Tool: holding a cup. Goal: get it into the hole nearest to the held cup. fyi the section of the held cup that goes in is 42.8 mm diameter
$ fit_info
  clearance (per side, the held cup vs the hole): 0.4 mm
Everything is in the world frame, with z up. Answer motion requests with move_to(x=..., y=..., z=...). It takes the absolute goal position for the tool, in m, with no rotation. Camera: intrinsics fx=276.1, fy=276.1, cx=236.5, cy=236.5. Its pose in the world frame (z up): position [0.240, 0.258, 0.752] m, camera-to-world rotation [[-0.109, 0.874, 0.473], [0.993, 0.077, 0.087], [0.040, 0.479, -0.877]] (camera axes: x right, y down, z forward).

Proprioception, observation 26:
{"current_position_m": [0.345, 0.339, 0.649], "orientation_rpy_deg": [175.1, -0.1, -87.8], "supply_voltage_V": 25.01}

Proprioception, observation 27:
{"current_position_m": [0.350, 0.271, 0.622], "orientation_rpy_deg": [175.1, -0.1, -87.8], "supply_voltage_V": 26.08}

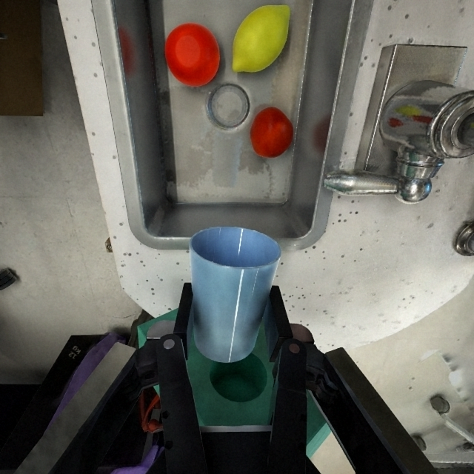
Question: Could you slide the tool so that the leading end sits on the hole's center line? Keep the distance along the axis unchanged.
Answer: move_to(x=0.350, y=0.286, z=0.610)

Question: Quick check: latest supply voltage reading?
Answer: 26.08 V

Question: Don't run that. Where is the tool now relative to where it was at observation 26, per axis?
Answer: [0.005, -0.068, -0.027]

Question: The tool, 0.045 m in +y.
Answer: move_to(x=0.350, y=0.316, z=0.622)
